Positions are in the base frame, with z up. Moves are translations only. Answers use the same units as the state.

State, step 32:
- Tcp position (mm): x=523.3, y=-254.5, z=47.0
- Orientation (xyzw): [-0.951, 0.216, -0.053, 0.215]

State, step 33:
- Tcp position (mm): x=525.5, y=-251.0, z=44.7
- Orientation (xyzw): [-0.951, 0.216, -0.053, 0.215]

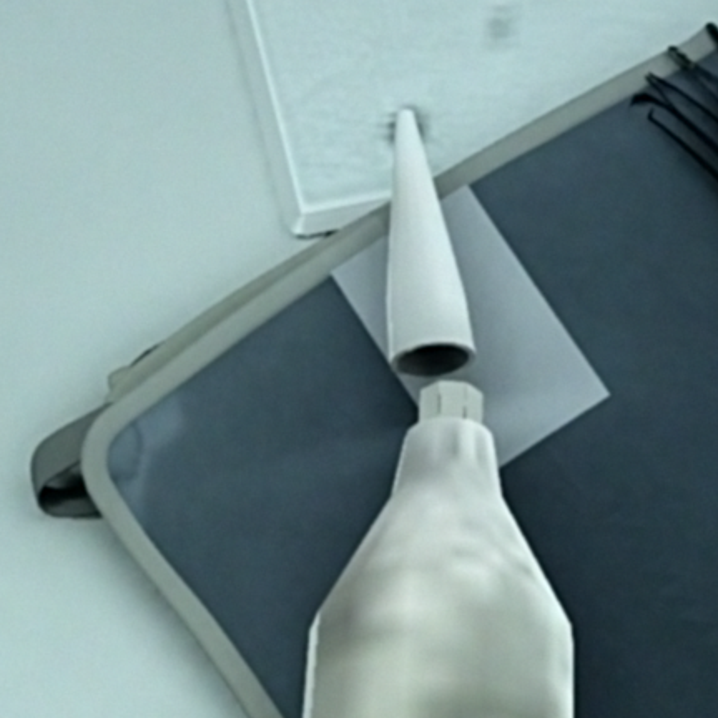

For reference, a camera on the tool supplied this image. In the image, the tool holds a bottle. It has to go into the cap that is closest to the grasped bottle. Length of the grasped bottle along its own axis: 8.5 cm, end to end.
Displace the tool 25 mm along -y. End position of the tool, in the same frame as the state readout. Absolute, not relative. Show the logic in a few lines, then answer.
Now at x=525.5, y=-251.0, z=44.7
Move by x=0.0, y=-25.0, z=0.0
x: 525.5 + 0.0 = 525.5
y: -251.0 - 25.0 = -276.0
z: 44.7 + 0.0 = 44.7
Answer: x=525.5, y=-276.0, z=44.7
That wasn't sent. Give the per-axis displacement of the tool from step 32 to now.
x=2.2, y=3.5, z=-2.3
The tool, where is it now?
x=525.5, y=-251.0, z=44.7
